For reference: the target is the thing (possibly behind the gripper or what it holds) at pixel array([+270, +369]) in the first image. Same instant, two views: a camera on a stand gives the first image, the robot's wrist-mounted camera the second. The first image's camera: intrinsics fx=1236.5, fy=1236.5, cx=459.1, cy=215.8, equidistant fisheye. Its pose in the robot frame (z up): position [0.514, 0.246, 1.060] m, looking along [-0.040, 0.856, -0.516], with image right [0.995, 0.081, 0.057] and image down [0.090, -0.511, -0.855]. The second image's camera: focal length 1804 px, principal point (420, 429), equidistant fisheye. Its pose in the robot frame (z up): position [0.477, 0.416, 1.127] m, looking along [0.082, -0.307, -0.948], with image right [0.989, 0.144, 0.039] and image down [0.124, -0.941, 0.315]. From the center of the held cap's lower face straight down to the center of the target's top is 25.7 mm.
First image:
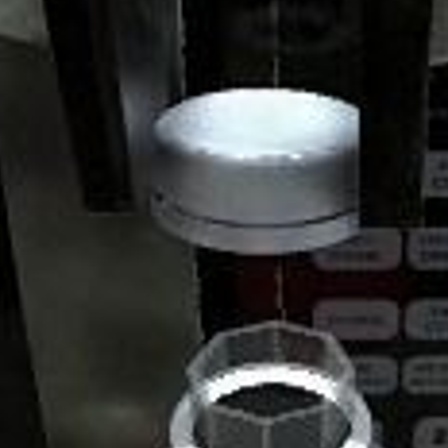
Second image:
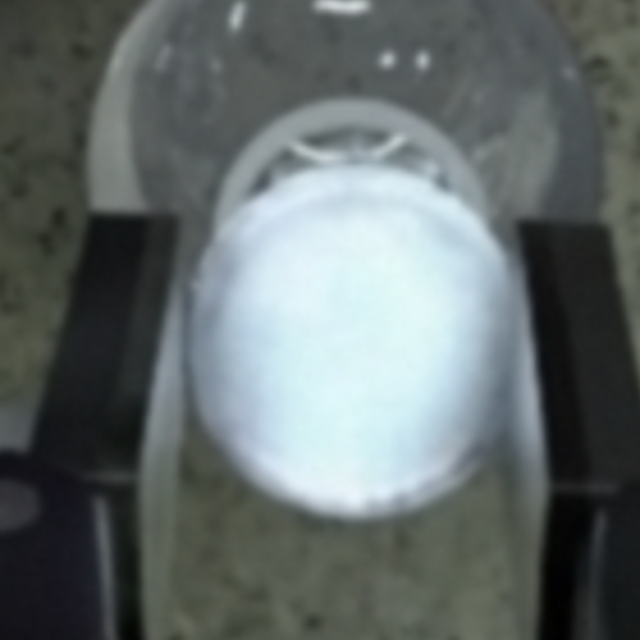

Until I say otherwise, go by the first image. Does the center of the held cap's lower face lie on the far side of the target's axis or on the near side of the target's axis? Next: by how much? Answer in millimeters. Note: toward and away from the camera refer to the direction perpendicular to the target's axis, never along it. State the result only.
0 mm
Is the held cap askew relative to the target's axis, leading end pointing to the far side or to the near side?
Near side
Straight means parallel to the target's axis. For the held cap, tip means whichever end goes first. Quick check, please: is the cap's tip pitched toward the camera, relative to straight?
Yes
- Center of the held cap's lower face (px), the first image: (263, 208)
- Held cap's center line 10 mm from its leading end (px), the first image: (262, 132)
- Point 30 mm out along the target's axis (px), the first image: (264, 177)
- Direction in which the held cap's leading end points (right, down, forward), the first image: [-0.05, 0.92, 0.40]
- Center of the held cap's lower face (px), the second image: (353, 332)
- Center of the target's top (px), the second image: (354, 261)
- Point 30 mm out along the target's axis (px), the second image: (355, 344)
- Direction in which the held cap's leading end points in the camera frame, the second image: [-0.04, -0.19, 0.98]
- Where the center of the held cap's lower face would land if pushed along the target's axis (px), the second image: (353, 263)
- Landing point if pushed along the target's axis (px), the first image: (269, 370)
